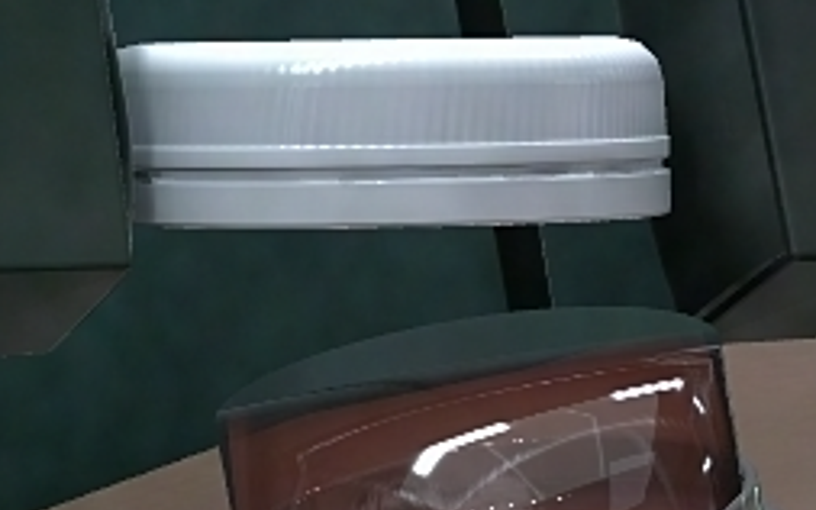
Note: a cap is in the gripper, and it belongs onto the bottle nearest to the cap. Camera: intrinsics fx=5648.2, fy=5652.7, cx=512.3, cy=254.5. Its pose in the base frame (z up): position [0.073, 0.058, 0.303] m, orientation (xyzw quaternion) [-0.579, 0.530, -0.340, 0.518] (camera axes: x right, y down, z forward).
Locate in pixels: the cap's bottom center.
x=380, y=217

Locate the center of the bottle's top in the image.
x=467, y=377

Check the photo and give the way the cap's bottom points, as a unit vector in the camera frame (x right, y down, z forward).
[0.02, 1.00, 0.04]

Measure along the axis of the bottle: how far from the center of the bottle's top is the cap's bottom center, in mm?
11 mm

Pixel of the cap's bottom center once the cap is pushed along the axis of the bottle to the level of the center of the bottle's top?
x=405, y=369

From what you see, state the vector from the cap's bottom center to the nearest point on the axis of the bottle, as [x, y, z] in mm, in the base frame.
[-3.8, -5.3, 0.0]

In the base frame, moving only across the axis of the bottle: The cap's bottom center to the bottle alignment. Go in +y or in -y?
-y

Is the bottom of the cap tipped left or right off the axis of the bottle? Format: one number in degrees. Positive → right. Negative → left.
-8

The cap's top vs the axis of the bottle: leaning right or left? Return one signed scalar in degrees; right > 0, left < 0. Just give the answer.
8

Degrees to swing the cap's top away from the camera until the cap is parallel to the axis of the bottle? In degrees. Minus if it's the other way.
-11

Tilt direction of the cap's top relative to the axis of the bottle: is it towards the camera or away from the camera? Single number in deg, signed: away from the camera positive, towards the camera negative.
11

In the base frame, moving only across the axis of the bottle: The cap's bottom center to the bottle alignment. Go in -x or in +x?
-x

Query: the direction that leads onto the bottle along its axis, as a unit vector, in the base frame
[0.00, 0.00, -1.00]

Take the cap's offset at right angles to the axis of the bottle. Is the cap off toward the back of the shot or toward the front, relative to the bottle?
Toward the back

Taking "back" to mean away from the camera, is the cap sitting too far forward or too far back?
too far back
